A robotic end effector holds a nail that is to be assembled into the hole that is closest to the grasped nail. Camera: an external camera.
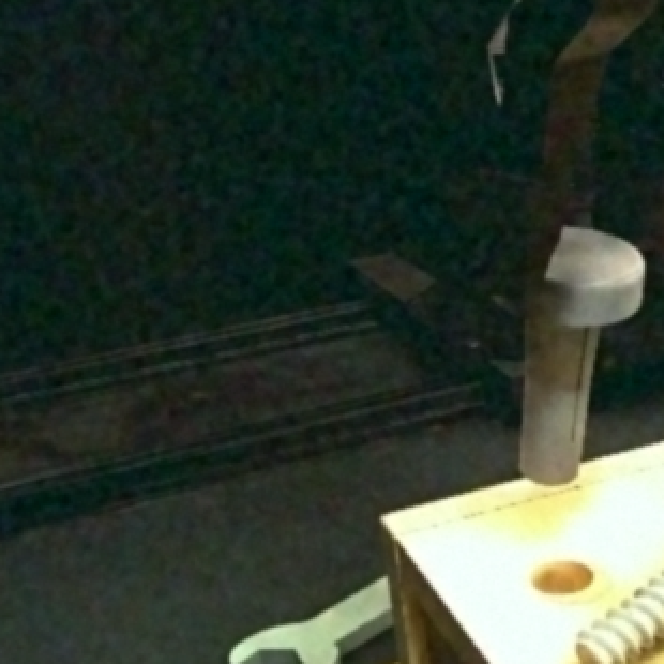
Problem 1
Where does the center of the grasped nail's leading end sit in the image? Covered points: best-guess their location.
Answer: [549, 470]
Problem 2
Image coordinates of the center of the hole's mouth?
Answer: [561, 577]
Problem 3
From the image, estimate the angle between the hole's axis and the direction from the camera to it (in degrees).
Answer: 58°
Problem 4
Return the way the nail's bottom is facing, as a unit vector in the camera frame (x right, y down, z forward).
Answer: [-0.07, 0.84, 0.54]
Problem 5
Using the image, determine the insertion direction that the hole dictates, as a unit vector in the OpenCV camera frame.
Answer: [0.06, 0.89, 0.45]
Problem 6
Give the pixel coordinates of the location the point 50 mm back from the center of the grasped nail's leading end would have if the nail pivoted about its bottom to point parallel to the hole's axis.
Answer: [537, 265]
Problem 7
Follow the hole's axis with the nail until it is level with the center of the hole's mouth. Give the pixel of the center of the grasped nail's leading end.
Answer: [553, 553]
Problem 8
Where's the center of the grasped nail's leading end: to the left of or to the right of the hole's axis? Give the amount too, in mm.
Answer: Left, 1.6 mm
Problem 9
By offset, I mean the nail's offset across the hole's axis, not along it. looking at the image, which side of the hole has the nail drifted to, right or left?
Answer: left
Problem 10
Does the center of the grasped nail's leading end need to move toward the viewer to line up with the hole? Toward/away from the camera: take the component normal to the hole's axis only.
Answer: Yes
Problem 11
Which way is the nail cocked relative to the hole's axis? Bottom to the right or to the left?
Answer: Left
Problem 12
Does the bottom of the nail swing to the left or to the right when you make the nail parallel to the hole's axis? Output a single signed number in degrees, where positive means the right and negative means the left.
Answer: 7
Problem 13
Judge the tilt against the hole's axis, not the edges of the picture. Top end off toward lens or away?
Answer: toward
